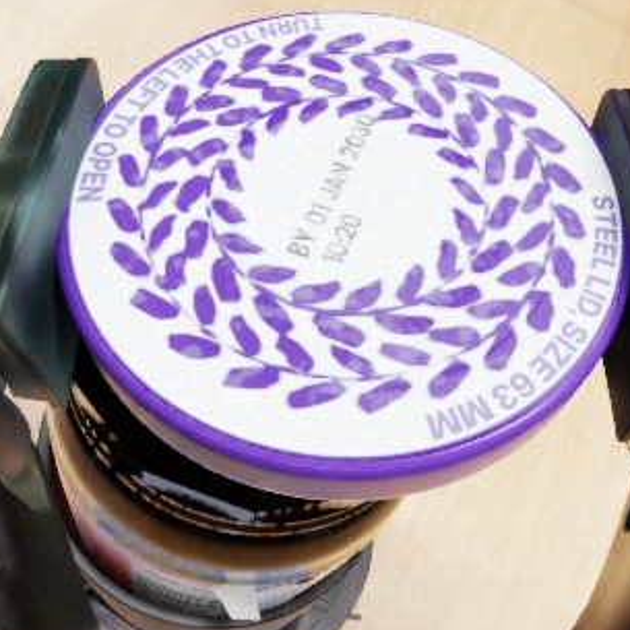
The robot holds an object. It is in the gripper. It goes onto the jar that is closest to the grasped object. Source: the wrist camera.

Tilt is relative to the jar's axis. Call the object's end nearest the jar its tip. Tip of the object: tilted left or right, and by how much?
Right by 11°
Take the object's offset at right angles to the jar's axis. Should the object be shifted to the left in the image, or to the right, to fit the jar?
It should be shifted to the left.
